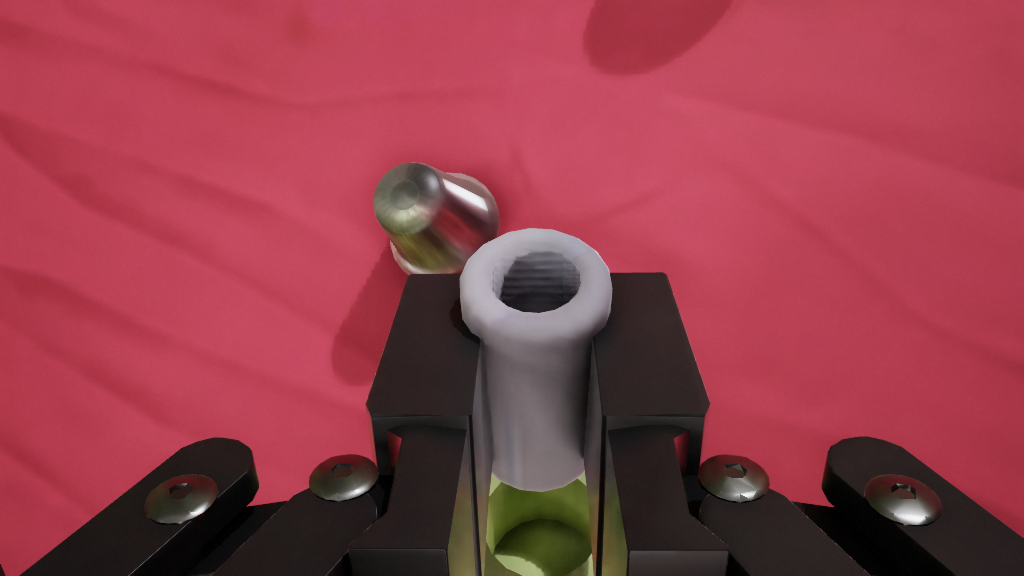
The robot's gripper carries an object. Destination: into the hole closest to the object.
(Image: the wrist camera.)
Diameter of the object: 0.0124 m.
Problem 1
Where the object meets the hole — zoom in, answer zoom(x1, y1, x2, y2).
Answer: zoom(340, 166, 750, 576)
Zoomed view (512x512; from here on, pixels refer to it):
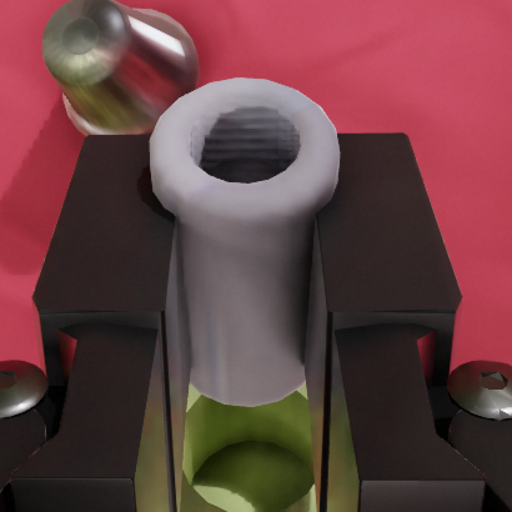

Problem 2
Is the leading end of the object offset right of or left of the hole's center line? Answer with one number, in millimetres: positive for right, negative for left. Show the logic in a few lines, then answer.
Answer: Leading end at (246,342), hole at (252,442)
Gap along the axis ≈ 14.5 mm
Pushed straight in, it lands at (249,424)
Its miss has a component of 2.2 px left
Scale that way ≈ 11.02 px/mm
Offset = 2.2 / 11.02 = 0.2 mm
So: -0.2

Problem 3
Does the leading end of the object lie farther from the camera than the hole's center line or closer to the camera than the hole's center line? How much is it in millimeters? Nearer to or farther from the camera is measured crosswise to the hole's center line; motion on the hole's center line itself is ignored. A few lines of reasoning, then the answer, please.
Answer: Leading end at (246,342), hole at (252,442)
Gap along the axis ≈ 14.5 mm
Pushed straight in, it lands at (249,424)
Its miss has a component of 18.3 px farther from the camera
Scale that way ≈ 10.22 px/mm
Offset = 18.3 / 10.22 = 1.8 mm
So: farther, 1.8 mm

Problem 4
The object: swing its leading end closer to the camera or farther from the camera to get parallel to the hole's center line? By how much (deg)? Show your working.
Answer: If it were straight, the object would be seen about 31° from end-on
It's seen about 31° from end-on
Its rear end leans 31 - 31 = 0°
So: 0 degrees
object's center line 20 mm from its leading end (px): (244,186)
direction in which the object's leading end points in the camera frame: [0.03, 0.66, 0.75]
